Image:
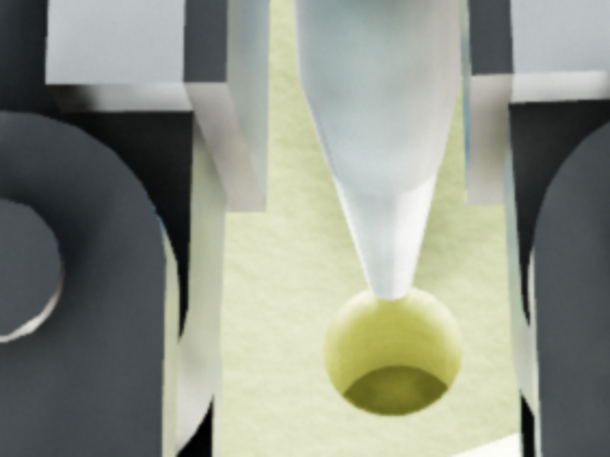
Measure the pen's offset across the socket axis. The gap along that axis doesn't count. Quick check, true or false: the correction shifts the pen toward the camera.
True
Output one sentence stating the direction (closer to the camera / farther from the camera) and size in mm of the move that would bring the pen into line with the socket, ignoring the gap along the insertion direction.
Move it 4.3 mm closer to the camera.
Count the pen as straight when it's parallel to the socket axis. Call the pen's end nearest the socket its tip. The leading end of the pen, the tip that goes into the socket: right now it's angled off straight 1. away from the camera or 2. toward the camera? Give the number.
2
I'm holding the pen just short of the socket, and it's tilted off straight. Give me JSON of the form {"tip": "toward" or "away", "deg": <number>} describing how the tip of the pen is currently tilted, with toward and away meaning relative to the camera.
{"tip": "toward", "deg": 15}
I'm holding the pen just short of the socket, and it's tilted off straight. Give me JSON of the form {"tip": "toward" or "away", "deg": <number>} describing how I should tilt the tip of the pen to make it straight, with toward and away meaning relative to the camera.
{"tip": "away", "deg": 15}
